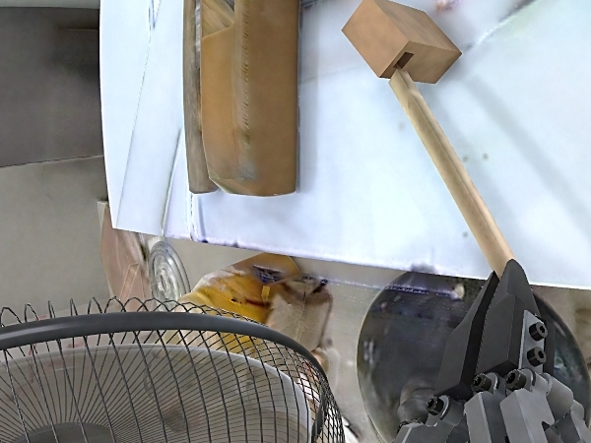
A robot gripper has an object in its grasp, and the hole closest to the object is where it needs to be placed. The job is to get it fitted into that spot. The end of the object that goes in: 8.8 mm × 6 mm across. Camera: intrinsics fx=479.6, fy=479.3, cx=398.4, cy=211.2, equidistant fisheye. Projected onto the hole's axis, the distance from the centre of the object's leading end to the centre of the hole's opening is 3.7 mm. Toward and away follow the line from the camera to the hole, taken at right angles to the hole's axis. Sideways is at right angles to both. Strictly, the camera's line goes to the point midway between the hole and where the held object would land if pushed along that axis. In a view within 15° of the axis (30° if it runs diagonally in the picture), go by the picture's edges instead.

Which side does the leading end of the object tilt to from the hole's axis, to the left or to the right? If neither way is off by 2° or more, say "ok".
right

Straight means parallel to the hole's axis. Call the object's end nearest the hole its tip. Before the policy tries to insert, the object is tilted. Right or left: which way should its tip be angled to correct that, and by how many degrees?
Left, 6 degrees

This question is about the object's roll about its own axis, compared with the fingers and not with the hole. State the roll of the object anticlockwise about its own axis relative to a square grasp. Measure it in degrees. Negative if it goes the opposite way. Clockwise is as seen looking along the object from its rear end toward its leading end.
9

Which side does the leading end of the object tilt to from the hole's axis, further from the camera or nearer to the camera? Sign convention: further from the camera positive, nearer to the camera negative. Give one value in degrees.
8

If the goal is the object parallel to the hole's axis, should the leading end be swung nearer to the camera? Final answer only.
yes

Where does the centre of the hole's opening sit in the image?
[403, 60]

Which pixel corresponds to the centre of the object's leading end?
[397, 76]

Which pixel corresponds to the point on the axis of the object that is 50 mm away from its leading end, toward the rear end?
[446, 160]

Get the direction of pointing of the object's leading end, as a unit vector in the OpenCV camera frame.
[-0.41, -0.83, 0.37]

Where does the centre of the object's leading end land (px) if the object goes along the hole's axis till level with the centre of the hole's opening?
[392, 70]

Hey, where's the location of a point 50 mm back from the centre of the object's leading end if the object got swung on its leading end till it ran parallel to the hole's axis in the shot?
[460, 157]
